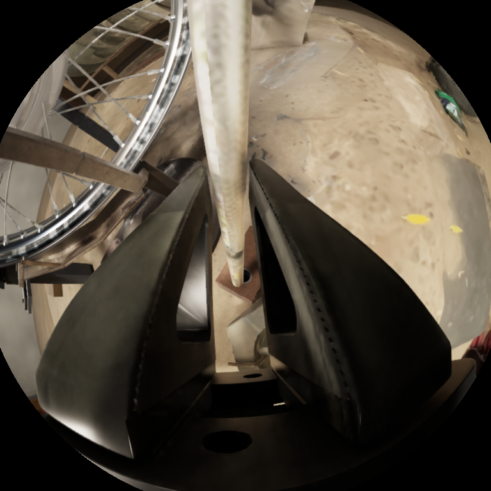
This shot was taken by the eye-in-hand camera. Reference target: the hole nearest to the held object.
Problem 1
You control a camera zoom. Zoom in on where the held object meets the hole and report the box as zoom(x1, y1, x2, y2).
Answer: zoom(180, 220, 280, 320)
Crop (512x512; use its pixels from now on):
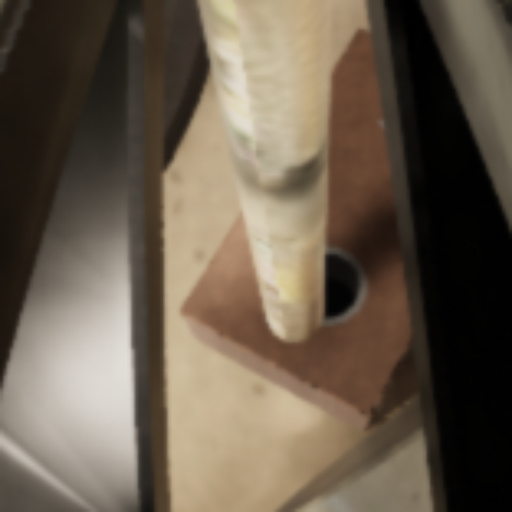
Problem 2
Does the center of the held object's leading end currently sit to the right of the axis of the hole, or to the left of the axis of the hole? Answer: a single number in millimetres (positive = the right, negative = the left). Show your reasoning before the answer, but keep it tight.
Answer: Leading end at (295, 314), hole at (325, 285)
Gap along the axis ≈ 1.0 mm
Pushed straight in, it lands at (295, 315)
Its miss has a component of 30.3 px to the left
Scale that way ≈ 4.19 px/mm
Offset = 30.3 / 4.19 = 7.2 mm
=> -7.2
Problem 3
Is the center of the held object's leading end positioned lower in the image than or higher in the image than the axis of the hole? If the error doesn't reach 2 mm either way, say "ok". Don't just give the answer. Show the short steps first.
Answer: Leading end at (295, 314), hole at (325, 285)
Gap along the axis ≈ 1.0 mm
Pushed straight in, it lands at (295, 315)
Its miss has a component of 30.3 px toward the bottom of the picture
Scale that way ≈ 4.01 px/mm
Offset = 30.3 / 4.01 = 7.6 mm
=> lower
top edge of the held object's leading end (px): (295, 287)
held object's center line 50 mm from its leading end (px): (290, 254)
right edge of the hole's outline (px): (360, 285)
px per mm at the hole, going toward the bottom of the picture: 4.0
